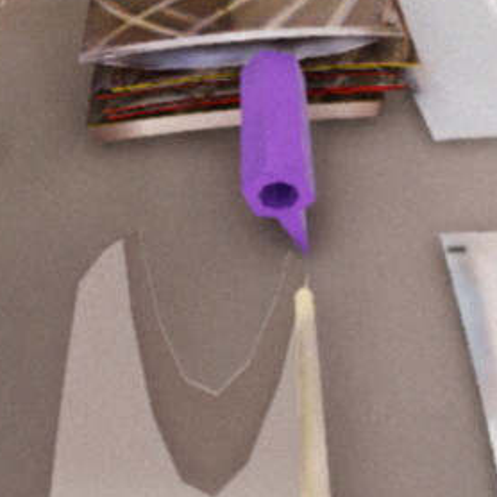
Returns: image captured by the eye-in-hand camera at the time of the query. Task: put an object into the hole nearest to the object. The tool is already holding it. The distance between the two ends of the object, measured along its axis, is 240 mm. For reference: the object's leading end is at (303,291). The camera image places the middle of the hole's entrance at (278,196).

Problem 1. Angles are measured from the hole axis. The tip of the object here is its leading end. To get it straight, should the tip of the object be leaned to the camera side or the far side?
Lean it 5.1° to the camera side.
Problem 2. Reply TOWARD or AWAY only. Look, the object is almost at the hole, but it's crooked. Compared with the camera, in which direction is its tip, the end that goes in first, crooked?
AWAY
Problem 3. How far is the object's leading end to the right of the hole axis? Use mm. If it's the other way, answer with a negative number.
+3.9
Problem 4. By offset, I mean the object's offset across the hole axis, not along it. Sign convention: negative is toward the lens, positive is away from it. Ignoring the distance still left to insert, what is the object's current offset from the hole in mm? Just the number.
1.6
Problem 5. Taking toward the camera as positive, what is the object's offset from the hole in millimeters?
-1.6 mm
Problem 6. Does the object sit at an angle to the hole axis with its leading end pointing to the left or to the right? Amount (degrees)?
Right, 0.2°
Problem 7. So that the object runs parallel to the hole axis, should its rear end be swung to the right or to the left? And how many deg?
Right, 0.2°
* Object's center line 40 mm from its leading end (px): (314,472)
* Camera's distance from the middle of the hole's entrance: 16.5 cm
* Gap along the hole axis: 24.7 mm
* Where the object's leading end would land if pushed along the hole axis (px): (297,200)
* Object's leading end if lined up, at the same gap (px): (283,287)
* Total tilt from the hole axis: 5.1°
